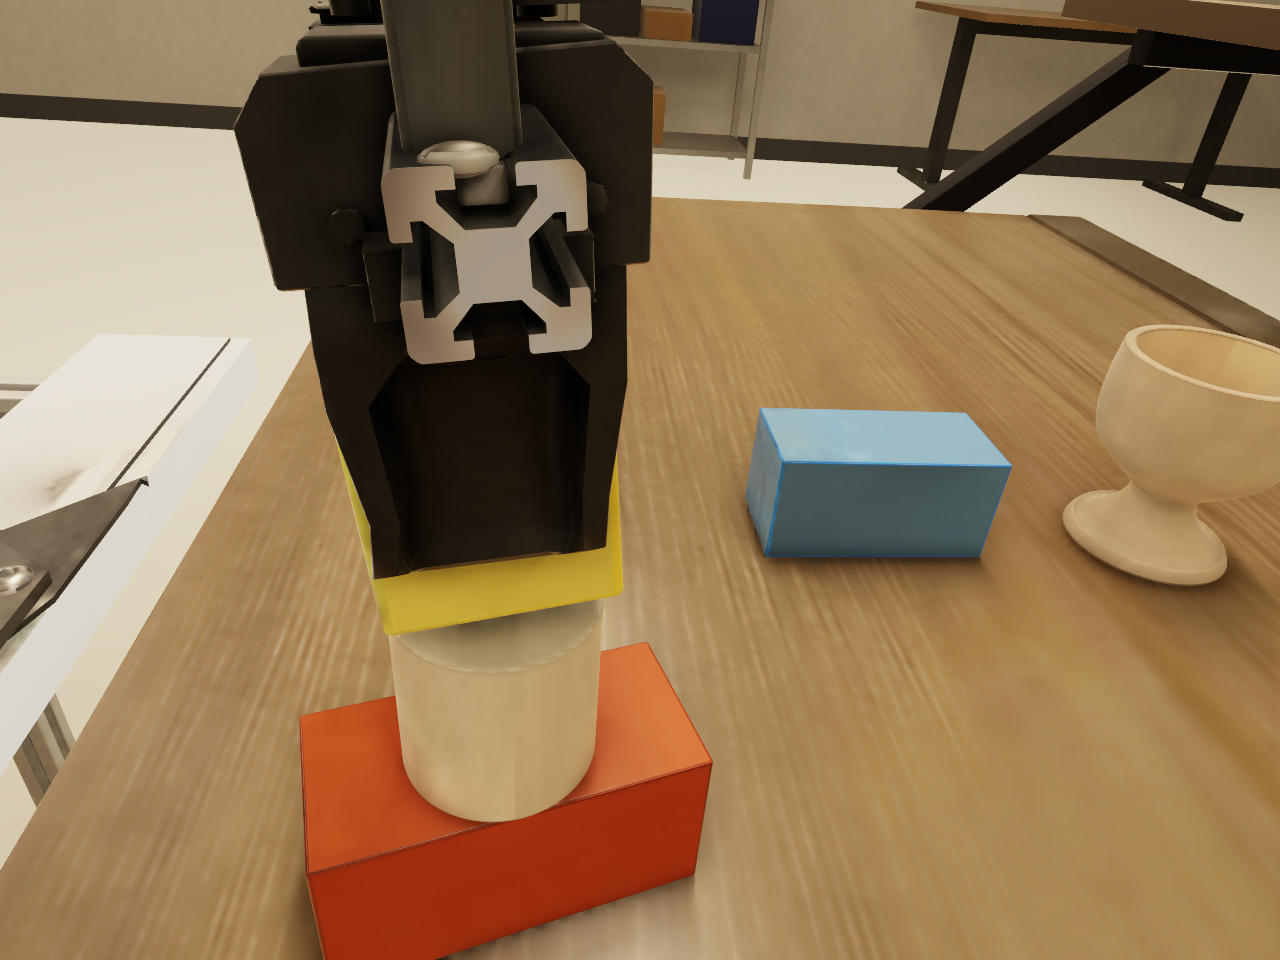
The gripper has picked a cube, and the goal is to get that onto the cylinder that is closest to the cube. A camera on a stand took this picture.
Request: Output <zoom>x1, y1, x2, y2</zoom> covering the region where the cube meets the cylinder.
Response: <zoom>270, 410, 640, 780</zoom>
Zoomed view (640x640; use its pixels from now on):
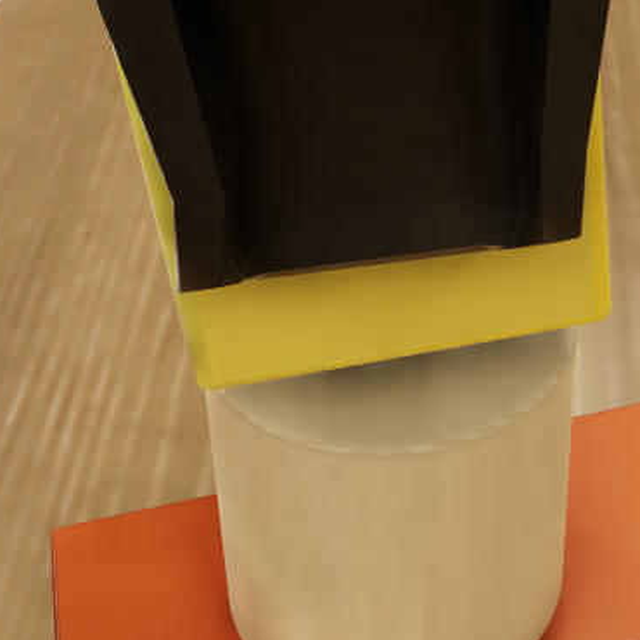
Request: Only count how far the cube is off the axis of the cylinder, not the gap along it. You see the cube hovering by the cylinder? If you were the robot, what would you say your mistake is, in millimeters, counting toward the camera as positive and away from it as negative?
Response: -0.7 mm
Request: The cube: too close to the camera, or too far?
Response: Too far
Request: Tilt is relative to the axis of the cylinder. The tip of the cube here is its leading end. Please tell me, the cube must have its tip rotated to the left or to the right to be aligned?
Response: To the left.
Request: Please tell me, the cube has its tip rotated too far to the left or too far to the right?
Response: Too far to the right.
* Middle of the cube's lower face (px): [391, 238]
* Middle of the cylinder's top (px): [392, 318]
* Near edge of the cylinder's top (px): [395, 452]
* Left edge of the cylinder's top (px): [198, 326]
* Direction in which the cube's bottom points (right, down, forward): [0.03, 0.84, 0.54]
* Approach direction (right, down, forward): [-0.07, 0.84, 0.53]
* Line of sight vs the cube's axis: 54°
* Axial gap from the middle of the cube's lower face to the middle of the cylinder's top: 7.5 mm
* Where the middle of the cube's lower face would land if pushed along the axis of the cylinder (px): [393, 312]
